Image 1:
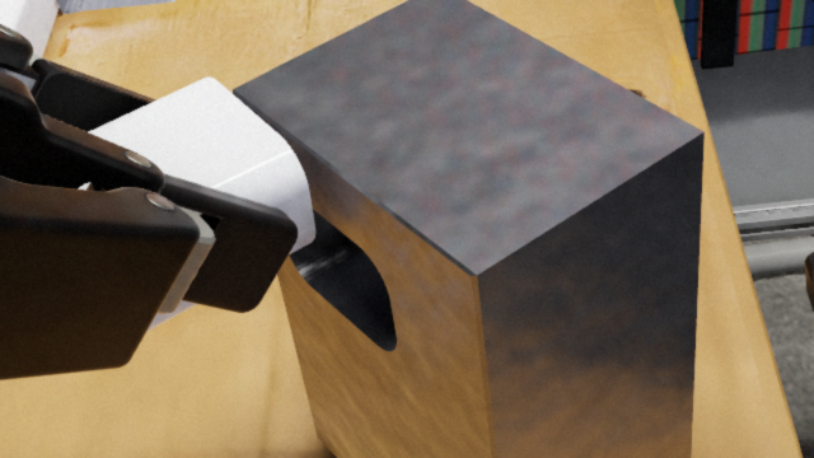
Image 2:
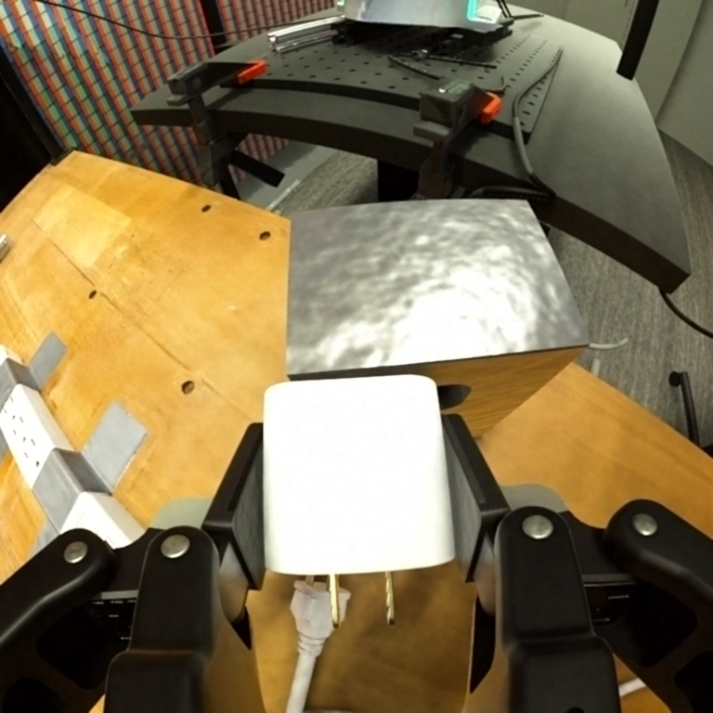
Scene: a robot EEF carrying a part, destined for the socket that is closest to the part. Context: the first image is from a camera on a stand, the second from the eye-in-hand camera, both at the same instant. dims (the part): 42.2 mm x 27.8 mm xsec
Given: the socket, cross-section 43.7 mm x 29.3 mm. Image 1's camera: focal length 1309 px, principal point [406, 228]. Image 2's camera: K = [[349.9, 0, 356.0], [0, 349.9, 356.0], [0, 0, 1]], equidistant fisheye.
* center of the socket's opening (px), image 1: [333, 267]
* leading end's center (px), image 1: [259, 158]
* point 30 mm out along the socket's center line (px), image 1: [217, 336]
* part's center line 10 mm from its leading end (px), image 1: [218, 178]
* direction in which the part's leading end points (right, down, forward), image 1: [0.80, -0.45, 0.40]
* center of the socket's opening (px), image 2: [403, 403]
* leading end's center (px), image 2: [350, 397]
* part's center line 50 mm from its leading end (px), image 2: [362, 596]
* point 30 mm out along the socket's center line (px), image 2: [413, 495]
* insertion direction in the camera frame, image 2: [-0.08, -0.91, 0.42]
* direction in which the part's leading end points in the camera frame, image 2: [-0.06, -0.90, 0.43]
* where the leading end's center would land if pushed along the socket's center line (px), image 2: [349, 383]
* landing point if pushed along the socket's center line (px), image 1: [274, 149]

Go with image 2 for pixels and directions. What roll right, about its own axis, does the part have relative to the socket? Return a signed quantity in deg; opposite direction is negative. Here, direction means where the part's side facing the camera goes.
3

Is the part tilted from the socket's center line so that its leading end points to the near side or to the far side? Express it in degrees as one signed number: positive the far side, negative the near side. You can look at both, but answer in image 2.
1

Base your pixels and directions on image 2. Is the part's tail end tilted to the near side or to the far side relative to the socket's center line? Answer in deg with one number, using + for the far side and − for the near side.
-1

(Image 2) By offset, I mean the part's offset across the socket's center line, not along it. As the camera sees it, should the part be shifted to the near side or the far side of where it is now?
the far side

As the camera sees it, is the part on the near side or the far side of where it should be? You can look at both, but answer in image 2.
the near side

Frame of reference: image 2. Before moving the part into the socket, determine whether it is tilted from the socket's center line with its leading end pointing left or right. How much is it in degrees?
right, 1°

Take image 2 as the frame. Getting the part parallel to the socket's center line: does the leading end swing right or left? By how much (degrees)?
left, 1°
